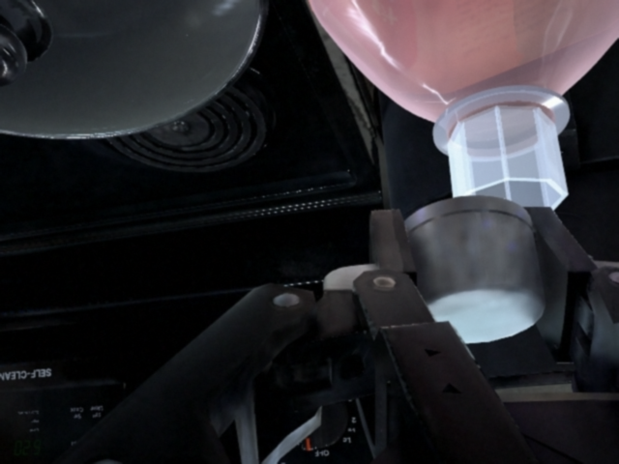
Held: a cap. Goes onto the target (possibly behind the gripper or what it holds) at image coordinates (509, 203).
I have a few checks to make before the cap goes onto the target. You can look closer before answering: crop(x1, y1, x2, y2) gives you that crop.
crop(239, 84, 619, 464)
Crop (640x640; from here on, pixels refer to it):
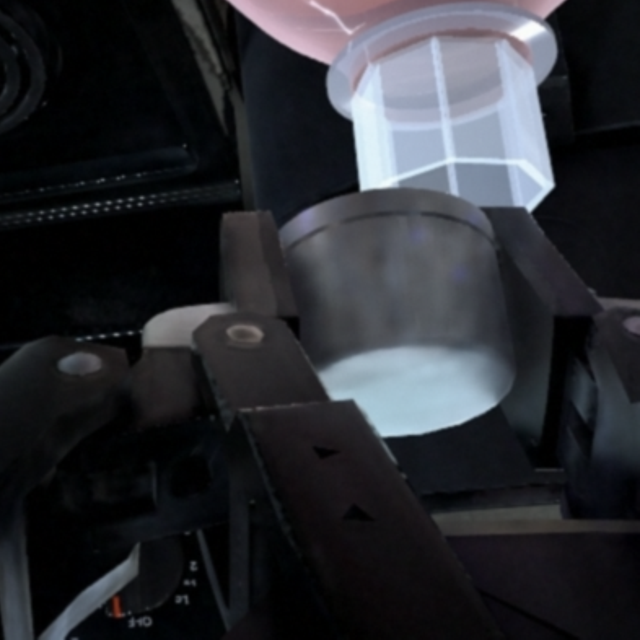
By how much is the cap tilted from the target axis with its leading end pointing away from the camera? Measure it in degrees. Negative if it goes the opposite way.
+8
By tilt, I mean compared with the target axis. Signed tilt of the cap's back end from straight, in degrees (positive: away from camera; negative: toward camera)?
-8°
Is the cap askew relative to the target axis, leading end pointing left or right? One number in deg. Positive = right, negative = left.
-2
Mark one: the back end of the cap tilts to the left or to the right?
right
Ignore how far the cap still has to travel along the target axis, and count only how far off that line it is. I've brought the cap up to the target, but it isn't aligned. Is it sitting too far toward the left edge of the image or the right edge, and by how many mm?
The left edge, 11.7 mm
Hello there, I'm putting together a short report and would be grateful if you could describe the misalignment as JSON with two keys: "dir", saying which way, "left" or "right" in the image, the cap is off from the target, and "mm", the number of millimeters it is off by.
{"dir": "left", "mm": 11.7}
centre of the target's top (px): [455, 201]
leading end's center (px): [377, 247]
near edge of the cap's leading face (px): [364, 184]
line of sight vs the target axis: 64°
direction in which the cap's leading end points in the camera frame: [0.00, -0.84, 0.55]
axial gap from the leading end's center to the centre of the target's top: 6.0 mm
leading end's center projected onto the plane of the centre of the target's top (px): [372, 210]
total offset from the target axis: 11.7 mm
